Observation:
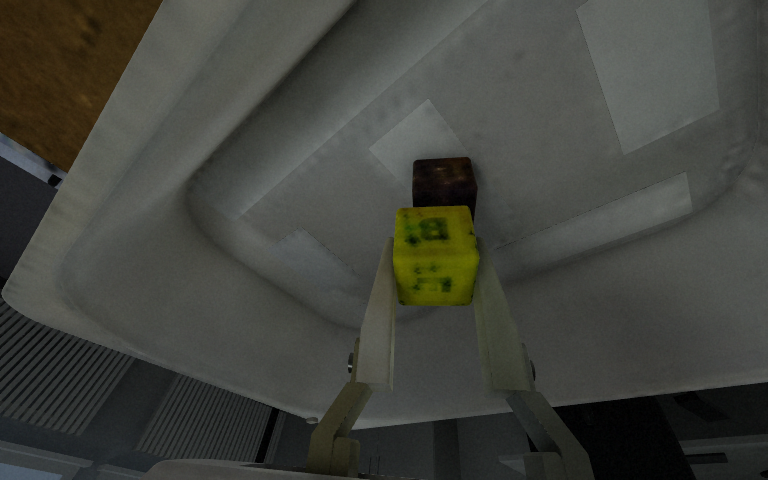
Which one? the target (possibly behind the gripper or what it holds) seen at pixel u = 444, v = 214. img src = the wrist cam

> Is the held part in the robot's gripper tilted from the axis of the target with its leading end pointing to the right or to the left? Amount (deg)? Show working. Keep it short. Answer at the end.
Leading end at [432, 230]
30 mm back along its center line: [434, 274]
If it were straight, that would be at [434, 272]
The difference has a component of 0.2 px to the right
At about 2.16 px/mm, that's 0.2 / 2.16 = 0.1 mm
Its back end leans asin(0.1 / 30) = 0° that way
Answer: 0 deg
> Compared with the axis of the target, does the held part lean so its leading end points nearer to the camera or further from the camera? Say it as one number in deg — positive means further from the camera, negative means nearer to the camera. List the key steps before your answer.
If it were straight, the held part would be seen about 41° from end-on
It's seen about 43° from end-on
Its back end leans 43 - 41 = 2° further from the camera, so its leading end points nearer to the camera
Answer: -2
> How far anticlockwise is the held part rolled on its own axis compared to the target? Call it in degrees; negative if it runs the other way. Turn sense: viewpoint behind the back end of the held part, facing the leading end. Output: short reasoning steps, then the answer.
Across its leading end, its midline runs from [399, 231] to [466, 230]
Matched to the target, that would run from [399, 231] to [466, 229]
So it's rolled about 0°
Answer: 0
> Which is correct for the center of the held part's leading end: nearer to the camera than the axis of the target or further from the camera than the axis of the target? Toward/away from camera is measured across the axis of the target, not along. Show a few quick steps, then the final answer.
Leading end at [432, 230], target at [444, 214]
Gap along the axis ≈ 19.4 mm
Pushed straight on, it lands at [431, 209]
Its miss has a component of 6.1 px nearer to the camera
Scale that way ≈ 1.35 px/mm
Offset = 6.1 / 1.35 = 4.5 mm
Answer: Nearer
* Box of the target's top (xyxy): [413, 187, 477, 236]
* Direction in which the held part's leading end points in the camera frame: [0.08, -0.71, 0.70]
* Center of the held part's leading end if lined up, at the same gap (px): [446, 236]
